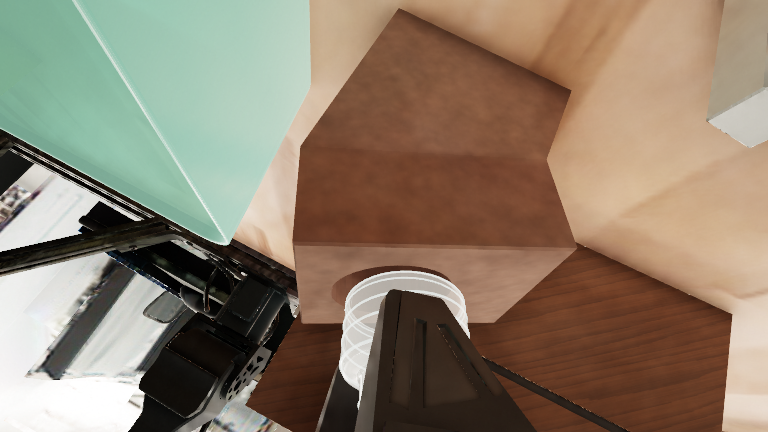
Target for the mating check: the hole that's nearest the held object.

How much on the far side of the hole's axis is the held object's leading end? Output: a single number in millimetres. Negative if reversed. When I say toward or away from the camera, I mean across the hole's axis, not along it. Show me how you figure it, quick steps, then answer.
Leading end at [404, 306], hole at [391, 292]
Gap along the axis ≈ 3.9 mm
Pushed straight in, it lands at [403, 290]
Its miss has a component of 0.4 px toward the camera
Scale that way ≈ 1.59 px/mm
Offset = 0.4 / 1.59 = 0.3 mm
Final answer: -0.3
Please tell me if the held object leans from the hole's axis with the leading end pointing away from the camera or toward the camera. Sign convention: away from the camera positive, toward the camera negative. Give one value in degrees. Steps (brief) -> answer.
If it were straight, the held object would be seen about 70° from end-on
It's seen about 57° from end-on
Its back end leans 70 - 57 = 13° toward the camera, so its leading end points away from the camera
Final answer: 13
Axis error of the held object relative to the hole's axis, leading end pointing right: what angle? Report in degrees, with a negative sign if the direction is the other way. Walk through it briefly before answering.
Leading end at [404, 306]
10 mm back along its center line: [405, 346]
If it were straight, that would be at [408, 350]
The difference has a component of 2.8 px left
At about 4.58 px/mm, that's 2.8 / 4.58 = 0.6 mm
Its back end leans asin(0.6 / 10) = 3° that way, so its leading end points right
Final answer: 3
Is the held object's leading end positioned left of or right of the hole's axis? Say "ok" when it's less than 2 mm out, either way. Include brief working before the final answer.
Leading end at [404, 306], hole at [391, 292]
Gap along the axis ≈ 3.9 mm
Pushed straight in, it lands at [403, 290]
Its miss has a component of 12.3 px right
Scale that way ≈ 4.17 px/mm
Offset = 12.3 / 4.17 = 2.9 mm
Final answer: Right
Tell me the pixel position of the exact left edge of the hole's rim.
[331, 296]
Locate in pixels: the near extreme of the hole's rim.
[388, 265]
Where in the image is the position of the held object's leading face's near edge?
[403, 269]
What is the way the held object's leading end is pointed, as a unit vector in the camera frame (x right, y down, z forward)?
[0.03, -0.70, 0.71]
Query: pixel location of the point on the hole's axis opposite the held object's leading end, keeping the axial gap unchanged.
[392, 307]
